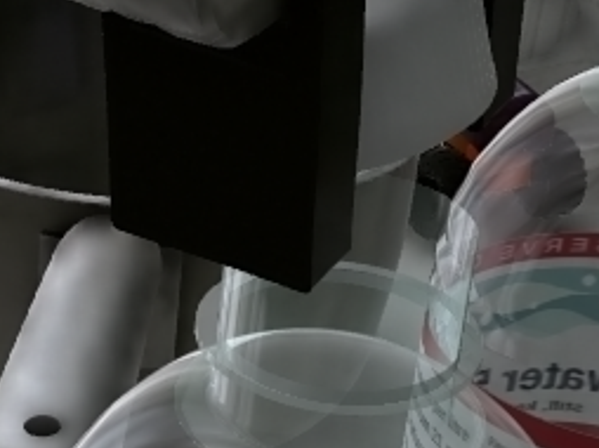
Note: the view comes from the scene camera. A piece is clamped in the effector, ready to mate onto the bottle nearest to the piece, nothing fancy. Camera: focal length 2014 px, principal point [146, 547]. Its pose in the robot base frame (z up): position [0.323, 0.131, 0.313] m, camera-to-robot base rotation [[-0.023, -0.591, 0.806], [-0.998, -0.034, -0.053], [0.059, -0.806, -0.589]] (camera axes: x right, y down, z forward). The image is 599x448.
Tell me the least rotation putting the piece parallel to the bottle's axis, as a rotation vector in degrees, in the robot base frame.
[17, -2, 0]
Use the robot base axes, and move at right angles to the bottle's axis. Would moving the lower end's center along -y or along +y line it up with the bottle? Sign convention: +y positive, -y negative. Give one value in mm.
-2
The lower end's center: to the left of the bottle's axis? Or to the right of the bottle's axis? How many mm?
Left, 2 mm
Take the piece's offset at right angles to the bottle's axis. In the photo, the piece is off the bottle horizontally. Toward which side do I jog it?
The right side
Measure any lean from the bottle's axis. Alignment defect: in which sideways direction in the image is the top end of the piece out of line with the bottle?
Left
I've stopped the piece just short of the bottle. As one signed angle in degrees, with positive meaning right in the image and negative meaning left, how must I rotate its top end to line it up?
17°
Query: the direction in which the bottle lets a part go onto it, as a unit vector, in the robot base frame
[0.00, 0.00, -1.00]
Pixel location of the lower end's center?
[345, 108]
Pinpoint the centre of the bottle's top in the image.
[340, 326]
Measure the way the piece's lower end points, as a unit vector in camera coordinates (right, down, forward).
[0.23, 0.80, 0.56]
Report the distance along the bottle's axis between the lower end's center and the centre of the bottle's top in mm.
23 mm
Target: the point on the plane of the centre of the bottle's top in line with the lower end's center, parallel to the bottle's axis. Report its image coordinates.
[318, 323]
